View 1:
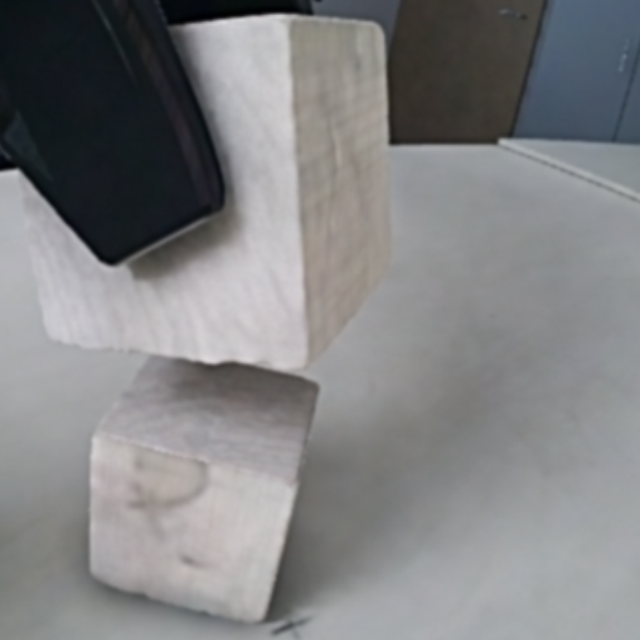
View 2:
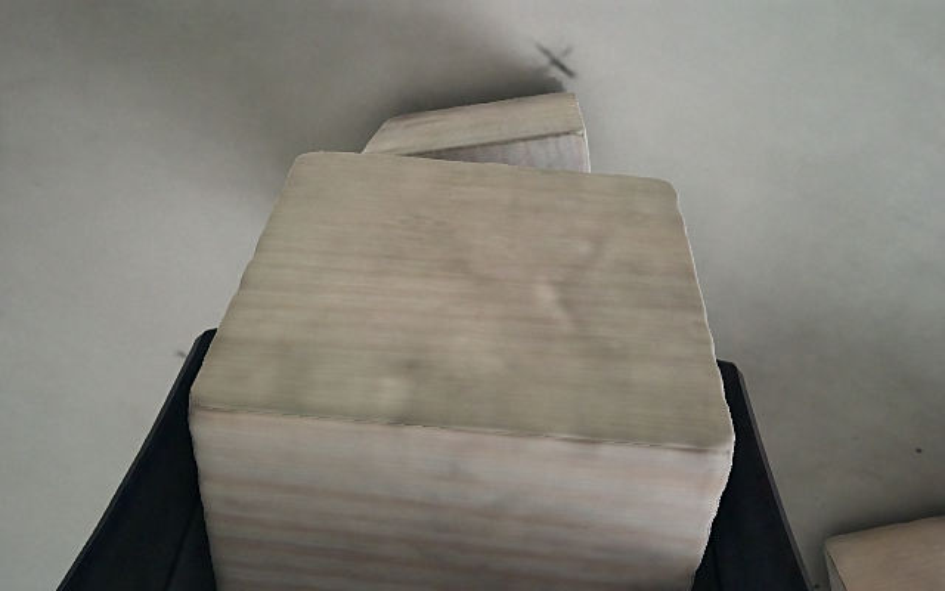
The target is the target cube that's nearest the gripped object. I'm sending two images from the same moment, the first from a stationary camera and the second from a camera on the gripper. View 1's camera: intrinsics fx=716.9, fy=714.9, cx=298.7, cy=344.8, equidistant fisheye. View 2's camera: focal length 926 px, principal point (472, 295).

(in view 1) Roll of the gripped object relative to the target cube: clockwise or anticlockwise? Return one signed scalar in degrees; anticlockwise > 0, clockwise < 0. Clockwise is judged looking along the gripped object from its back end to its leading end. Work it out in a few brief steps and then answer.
Across its leading end, its midline runs from (123, 296) to (359, 313)
Matched to the target cube, that would run from (110, 306) to (364, 302)
So it's rolled about 13° clockwise
Final answer: -13

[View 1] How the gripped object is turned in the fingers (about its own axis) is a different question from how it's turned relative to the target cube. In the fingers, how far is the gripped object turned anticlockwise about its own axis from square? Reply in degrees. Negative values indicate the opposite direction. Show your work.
Across its leading end, its midline runs from (123, 296) to (359, 313)
Square in the fingers, that would run from (122, 297) to (359, 312)
So it's rolled about 1° clockwise
Final answer: -1

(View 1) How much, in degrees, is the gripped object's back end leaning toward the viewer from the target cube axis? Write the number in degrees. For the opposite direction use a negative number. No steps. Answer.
-5

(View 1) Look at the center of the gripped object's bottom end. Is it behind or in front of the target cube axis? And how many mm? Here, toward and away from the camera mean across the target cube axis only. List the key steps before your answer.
View 1: leading end at (231, 304), target cube at (217, 402)
View 2: leading end at (476, 308), target cube at (484, 258)
Let g be the gap along the axis, d the offset away from view 1's camera, and s the offset to the right in view 1
s ≈ -0.2 mm
In view 1 it looks 18.3 mm out along the axis: 0.84 g + 0.55 d = 18.3
In view 2 it looks -0.1 mm across the axis (right is positive): -0.9 d - 0.43 s = -0.1
Solving: g = 21.7 mm, d = 0.2 mm
Final answer: 0.2 mm behind

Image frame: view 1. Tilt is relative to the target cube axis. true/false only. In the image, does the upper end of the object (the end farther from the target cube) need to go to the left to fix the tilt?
false

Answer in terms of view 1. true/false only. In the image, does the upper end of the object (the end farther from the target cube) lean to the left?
true
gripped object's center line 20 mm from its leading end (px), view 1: (221, 197)
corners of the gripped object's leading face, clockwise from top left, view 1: (45, 345), (183, 260), (393, 270), (310, 374)
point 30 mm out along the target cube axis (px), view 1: (239, 263)
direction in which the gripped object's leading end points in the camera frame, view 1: [0.06, 0.92, 0.39]
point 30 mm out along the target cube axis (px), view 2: (474, 329)
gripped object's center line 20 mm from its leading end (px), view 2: (466, 402)
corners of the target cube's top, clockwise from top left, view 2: (350, 162), (585, 128), (610, 348), (393, 374)
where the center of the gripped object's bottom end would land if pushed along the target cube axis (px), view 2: (483, 259)
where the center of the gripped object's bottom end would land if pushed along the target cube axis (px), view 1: (216, 401)

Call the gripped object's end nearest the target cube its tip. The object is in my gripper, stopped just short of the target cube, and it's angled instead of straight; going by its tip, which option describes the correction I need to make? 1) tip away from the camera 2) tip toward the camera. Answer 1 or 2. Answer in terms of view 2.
1

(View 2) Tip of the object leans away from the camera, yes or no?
No
